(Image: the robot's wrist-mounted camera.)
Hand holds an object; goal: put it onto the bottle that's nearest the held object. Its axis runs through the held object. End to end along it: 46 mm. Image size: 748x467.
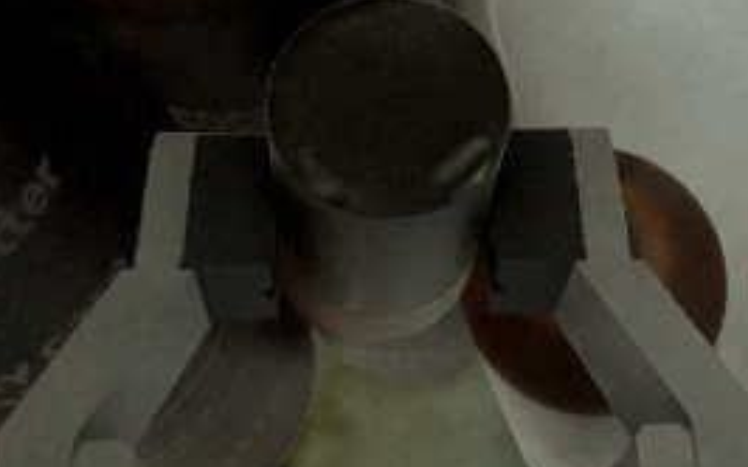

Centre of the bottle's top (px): (585, 253)
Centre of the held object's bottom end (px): (378, 242)
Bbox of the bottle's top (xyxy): [498, 170, 674, 344]
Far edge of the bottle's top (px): (553, 175)
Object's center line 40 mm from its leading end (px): (387, 118)
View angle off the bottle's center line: 20 deg
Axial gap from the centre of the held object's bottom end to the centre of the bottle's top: 19.1 mm
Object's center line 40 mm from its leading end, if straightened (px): (305, 115)
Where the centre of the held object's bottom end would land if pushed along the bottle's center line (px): (403, 286)
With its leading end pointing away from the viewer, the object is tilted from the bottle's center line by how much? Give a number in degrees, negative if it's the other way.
5
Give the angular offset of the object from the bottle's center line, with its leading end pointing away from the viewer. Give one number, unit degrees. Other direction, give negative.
5
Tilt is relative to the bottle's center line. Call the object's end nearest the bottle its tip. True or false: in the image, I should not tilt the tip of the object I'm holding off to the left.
True
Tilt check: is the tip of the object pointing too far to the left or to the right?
left
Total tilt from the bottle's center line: 13 deg
